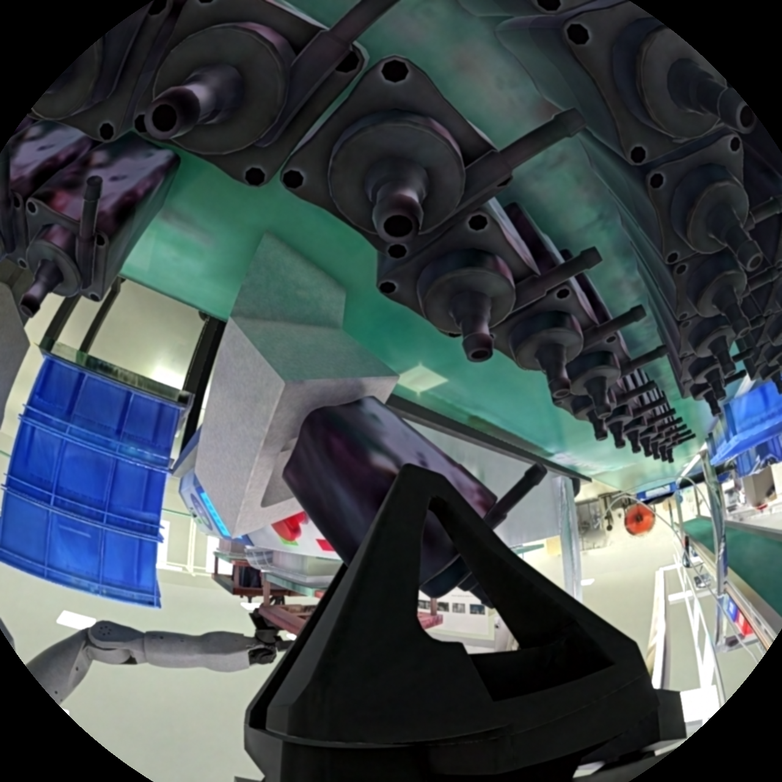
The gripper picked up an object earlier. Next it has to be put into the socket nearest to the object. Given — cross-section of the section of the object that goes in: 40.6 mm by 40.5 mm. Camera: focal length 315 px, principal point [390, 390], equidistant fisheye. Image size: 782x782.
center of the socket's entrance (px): [309, 467]
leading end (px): [327, 436]
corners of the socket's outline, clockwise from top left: [284, 439], [360, 423], [326, 485], [258, 510]
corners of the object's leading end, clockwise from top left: [306, 408], [377, 392], [342, 455], [277, 480]
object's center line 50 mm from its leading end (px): [419, 530]
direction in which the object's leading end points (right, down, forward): [-0.69, -0.62, 0.38]
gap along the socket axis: 4.0 mm
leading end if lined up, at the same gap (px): [314, 473]
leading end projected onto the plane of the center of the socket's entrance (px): [321, 429]
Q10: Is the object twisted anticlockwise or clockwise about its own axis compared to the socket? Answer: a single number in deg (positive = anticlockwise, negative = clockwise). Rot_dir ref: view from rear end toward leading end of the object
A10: 4
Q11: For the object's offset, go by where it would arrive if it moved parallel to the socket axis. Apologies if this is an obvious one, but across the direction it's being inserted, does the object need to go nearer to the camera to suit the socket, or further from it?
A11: further
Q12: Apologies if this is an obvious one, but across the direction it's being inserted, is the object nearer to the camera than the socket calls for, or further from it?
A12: nearer
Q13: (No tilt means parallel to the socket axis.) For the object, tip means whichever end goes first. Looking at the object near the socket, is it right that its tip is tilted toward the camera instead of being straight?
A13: Yes
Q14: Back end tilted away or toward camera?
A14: away
